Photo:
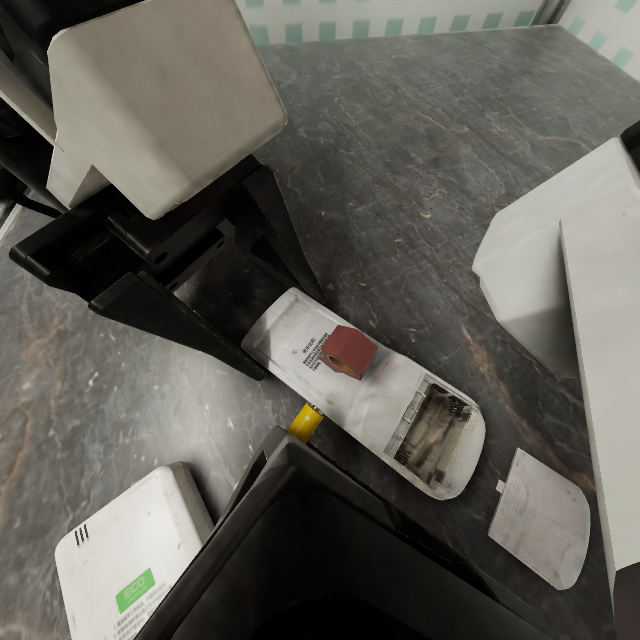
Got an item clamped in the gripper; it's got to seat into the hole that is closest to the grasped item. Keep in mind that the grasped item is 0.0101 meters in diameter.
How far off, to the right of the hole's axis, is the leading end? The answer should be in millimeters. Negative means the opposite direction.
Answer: 2.1

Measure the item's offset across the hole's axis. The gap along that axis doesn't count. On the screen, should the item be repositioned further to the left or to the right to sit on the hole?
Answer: It should be repositioned further to the left.

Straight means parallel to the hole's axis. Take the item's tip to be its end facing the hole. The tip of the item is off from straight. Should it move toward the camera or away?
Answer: away

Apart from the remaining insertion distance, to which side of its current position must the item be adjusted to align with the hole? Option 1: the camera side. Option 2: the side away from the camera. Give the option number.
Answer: 1

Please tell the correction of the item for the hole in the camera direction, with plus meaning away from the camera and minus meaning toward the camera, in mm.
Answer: -4.2 mm
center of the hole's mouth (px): [340, 365]
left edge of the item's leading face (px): [308, 399]
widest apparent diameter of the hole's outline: 28 px
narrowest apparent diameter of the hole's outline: 6 px
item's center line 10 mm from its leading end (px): [304, 425]
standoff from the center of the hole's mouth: 21.4 mm
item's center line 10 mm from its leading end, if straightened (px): [304, 426]
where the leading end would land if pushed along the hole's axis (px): [342, 369]
